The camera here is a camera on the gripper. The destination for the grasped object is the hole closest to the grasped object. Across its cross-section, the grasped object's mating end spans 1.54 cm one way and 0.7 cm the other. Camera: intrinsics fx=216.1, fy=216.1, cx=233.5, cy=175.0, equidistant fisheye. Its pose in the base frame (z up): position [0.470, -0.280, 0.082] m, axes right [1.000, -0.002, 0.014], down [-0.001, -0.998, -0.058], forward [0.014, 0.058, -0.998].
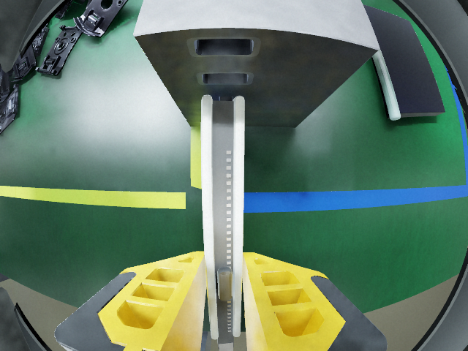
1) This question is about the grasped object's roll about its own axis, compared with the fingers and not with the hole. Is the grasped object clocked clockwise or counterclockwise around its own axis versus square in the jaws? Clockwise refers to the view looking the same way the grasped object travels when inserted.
Clockwise

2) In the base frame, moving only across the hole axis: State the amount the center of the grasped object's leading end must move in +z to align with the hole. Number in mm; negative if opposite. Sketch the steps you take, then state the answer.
Move right ≈ 0.8 mm, along [1.00, 0.00, -0.04]
Move away from the camera ≈ -4.9 mm, along [-0.04, 0.00, -1.00]
z: 0.8 × -0.04 + -4.9 × -1.0 = 4.9 mm
So: 4.9

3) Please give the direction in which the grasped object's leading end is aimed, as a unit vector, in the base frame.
[0.00, 0.97, 0.22]

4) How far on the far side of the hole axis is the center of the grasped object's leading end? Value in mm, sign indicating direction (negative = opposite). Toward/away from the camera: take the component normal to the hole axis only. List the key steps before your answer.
Leading end at (222, 96), hole at (225, 78)
Gap along the axis ≈ 4.8 mm
Pushed straight in, it lands at (222, 84)
Its miss has a component of 6.2 px away from the camera
Scale that way ≈ 1.27 px/mm
Offset = 6.2 / 1.27 = 4.9 mm
So: 4.9

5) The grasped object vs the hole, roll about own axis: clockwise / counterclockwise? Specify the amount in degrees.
Clockwise, 9°

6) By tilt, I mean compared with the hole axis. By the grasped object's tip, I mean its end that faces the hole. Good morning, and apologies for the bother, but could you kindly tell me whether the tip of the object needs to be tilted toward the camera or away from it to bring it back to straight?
Away

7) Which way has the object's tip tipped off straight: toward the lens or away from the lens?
Toward the lens, by 13°.

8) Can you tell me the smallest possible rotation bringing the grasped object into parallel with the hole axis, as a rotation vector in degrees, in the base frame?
[-13, 0, 0]

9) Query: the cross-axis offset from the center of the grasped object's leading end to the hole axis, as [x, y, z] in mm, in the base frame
[1.0, 0.0, 4.8]

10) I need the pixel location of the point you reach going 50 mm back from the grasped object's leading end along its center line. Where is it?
(222, 227)

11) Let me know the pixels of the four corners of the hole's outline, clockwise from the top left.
(201, 73), (248, 73), (247, 83), (203, 83)

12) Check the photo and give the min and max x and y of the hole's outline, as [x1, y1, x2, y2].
[201, 73, 248, 83]

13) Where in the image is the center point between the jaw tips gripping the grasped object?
(223, 260)

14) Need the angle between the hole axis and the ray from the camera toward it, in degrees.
61°
